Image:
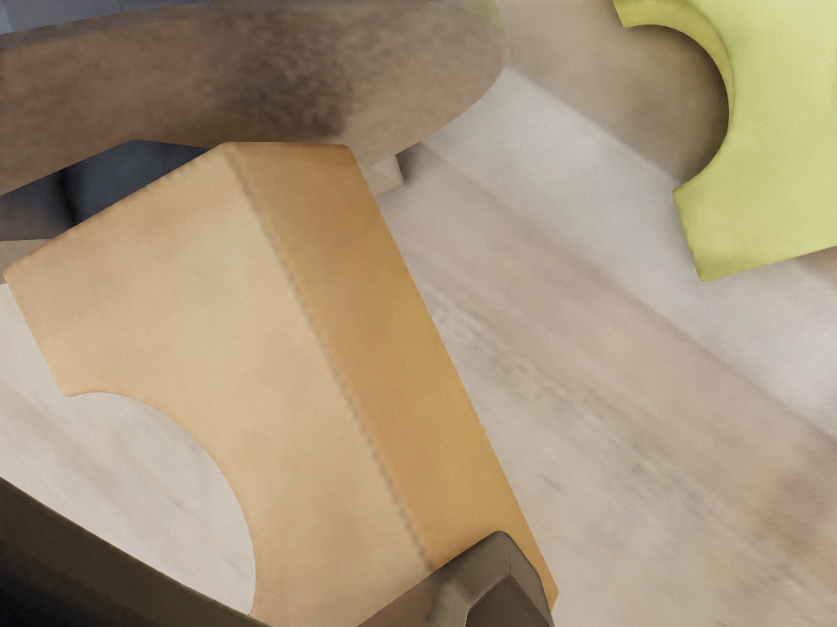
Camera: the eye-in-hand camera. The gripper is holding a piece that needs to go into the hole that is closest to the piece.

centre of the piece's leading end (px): [184, 196]
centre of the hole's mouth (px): [100, 197]
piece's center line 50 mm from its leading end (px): [335, 515]
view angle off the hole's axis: 78°
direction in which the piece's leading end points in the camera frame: [-0.42, -0.91, -0.06]
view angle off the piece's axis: 80°
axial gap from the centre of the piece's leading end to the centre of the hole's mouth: 3 mm
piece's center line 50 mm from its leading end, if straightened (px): [294, 534]
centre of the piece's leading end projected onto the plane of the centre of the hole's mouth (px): [177, 173]
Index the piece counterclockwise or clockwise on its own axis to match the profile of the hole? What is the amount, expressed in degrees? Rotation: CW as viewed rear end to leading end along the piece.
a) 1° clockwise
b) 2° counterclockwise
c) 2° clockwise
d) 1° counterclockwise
c
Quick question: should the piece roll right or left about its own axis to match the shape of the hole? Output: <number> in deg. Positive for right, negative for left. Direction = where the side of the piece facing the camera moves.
+2
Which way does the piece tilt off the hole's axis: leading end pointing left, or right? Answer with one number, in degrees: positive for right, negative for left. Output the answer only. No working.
-7
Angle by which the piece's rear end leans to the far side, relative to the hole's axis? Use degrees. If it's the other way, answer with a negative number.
+1
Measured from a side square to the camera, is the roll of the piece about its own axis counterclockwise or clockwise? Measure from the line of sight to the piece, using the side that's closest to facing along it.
counterclockwise
